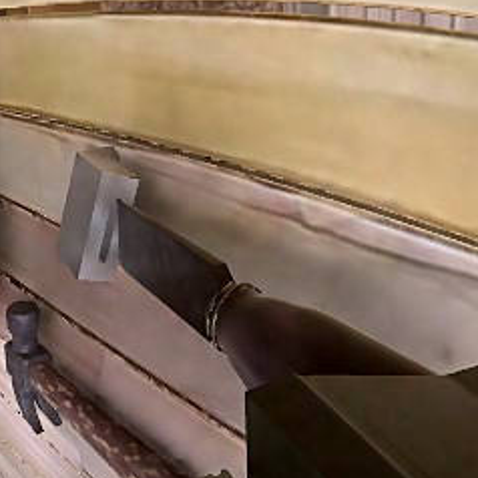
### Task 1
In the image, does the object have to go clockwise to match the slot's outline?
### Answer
Yes.
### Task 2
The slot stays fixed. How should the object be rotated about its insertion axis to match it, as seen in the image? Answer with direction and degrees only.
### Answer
clockwise 15 degrees
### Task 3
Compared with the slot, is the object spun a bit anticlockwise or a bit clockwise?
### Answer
anticlockwise
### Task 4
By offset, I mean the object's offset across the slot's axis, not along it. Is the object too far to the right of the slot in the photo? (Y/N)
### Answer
Y
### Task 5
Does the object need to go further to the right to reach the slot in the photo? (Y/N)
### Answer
N
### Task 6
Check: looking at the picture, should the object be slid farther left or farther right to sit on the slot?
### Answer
Farther left
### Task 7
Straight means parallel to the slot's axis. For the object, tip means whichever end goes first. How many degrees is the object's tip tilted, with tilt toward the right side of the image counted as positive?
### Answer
-2°
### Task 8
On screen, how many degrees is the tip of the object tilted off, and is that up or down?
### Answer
4°, down
